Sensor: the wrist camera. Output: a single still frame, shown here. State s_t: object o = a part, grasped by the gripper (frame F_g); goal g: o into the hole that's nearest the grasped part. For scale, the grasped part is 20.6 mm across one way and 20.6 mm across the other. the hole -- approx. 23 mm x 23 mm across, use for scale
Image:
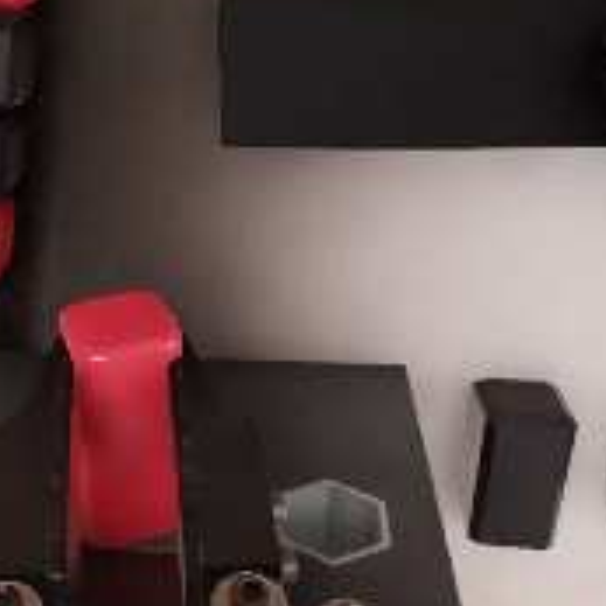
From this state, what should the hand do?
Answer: Swing the part's back end 4 deg away from the camera, pivoting on its leading end. Turn it 25 deg clockwise, as seen from its back end. Move the part 2.9 mm right. Then slide it straight in.
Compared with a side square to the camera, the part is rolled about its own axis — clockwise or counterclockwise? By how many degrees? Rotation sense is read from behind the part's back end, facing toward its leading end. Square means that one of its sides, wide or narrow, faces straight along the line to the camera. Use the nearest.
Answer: Counterclockwise, 13 deg
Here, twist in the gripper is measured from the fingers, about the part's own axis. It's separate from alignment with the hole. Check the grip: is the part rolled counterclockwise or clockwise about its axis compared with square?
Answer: Counterclockwise
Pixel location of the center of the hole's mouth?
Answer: (144, 506)
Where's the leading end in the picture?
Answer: (130, 503)
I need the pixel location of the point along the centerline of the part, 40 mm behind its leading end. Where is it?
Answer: (121, 345)
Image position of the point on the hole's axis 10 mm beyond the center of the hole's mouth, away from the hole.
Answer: (141, 468)
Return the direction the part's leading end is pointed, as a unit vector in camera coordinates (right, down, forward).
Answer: [0.05, 0.89, 0.46]
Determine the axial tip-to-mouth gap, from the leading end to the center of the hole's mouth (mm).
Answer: 1.1 mm
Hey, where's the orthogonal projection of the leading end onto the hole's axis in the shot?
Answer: (144, 502)
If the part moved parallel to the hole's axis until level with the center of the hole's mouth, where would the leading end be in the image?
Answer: (131, 508)
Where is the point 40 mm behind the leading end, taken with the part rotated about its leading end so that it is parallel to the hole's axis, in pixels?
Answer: (117, 337)
